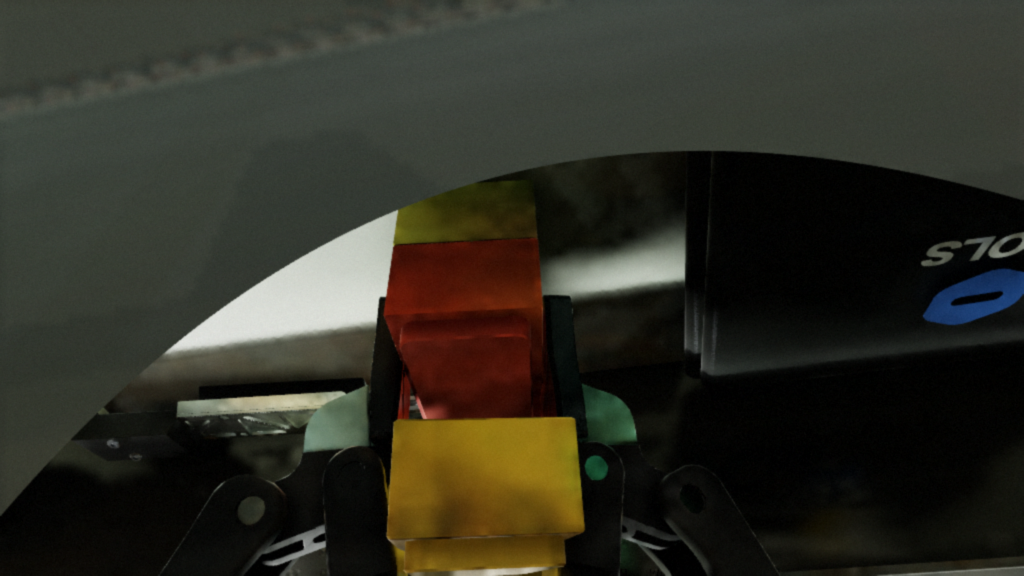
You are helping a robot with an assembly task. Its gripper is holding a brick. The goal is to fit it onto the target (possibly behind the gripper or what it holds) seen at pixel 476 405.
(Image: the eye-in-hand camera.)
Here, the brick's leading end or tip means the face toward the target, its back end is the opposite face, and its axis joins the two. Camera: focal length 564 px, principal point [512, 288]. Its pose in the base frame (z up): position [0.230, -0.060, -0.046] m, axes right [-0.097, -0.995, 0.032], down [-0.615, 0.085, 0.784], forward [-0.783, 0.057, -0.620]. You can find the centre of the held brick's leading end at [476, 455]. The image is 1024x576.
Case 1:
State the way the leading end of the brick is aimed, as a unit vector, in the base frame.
[0.18, -0.01, -0.98]
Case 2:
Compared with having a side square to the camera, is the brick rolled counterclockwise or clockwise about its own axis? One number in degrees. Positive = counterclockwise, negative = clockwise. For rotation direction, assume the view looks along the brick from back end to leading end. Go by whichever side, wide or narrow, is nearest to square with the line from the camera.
-3
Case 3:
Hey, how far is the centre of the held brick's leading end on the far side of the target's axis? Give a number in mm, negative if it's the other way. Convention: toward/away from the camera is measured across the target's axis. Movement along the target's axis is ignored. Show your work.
Leading end at [476, 455], target at [476, 405]
Gap along the axis ≈ 12.1 mm
Pushed straight on, it lands at [477, 406]
Its miss has a component of 0.7 px farther from the camera
Scale that way ≈ 1.92 px/mm
Offset = 0.7 / 1.92 = 0.4 mm
=> +0.4
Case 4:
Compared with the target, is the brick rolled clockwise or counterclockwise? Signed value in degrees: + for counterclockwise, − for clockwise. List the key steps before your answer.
Across its leading end, its midline runs from [404, 456] to [546, 454]
Matched to the target, that would run from [405, 458] to [547, 451]
So it's rolled about 8° clockwise
=> -8
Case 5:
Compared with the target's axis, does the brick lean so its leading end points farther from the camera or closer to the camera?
Closer
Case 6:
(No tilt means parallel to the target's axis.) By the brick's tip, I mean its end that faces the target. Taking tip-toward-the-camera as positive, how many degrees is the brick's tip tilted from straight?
10 degrees
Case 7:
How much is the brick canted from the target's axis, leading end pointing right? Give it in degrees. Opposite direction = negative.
-1
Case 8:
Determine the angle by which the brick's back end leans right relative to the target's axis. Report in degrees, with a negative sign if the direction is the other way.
+1
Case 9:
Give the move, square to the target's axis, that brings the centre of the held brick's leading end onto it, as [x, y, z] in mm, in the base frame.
[0.3, 0.0, 0.0]
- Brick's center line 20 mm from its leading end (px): [477, 553]
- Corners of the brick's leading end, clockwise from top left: [393, 418], [575, 416], [528, 478], [411, 481]
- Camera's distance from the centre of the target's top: 13.7 cm
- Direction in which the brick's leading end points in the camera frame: [-0.04, -0.88, 0.47]
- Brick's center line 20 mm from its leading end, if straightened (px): [475, 550]
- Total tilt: 10°
